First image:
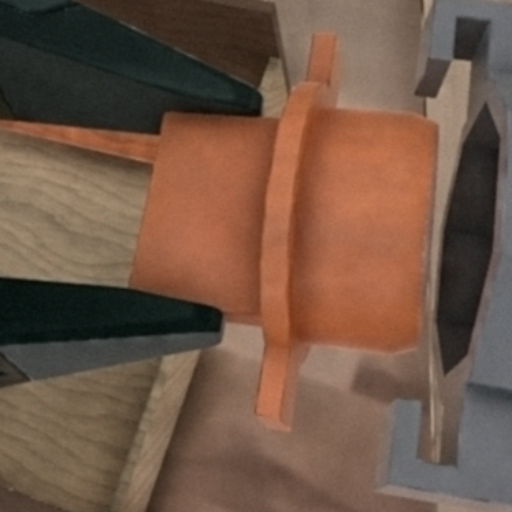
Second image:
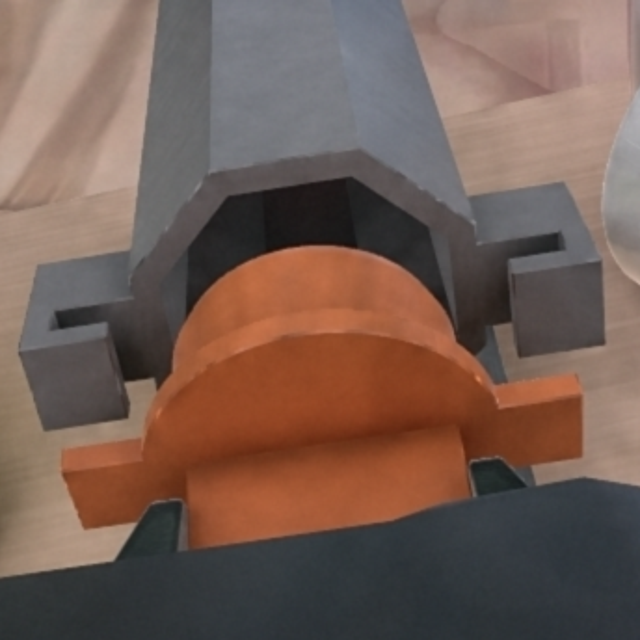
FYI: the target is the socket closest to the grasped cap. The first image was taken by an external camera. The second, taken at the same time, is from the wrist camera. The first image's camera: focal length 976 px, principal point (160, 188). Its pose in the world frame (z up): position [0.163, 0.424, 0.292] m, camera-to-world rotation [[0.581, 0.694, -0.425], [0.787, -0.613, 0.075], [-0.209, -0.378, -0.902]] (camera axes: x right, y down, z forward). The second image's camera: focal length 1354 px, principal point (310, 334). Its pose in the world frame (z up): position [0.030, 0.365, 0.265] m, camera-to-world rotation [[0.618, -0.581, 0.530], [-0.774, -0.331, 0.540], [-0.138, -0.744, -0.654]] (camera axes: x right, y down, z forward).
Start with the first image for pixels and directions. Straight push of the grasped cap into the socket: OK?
Not yet. Swing the grasped cap's tail end 3° toward the top of the picture and 10° to the near side, pivoting on its leading end. Move the grasped cap 1.9 mm to the near side. Then slide it straight in.
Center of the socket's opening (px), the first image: (465, 239)
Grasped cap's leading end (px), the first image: (429, 235)
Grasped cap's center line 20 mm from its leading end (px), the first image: (302, 223)
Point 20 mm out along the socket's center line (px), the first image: (334, 220)
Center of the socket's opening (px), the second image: (311, 313)
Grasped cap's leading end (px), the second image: (312, 345)
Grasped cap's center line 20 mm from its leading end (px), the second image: (324, 453)
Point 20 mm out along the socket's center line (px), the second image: (320, 395)
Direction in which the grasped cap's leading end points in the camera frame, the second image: [-0.07, -0.68, 0.73]
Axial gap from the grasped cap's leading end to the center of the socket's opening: 5.2 mm
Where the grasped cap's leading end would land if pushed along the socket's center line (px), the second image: (310, 325)
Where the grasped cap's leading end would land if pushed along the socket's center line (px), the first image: (462, 240)
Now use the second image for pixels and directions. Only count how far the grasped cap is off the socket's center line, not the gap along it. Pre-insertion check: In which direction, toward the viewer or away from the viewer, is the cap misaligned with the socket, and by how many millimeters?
Away from the viewer, 1.9 mm
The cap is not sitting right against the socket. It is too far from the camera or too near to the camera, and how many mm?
Too far from the camera, by 1.9 mm.
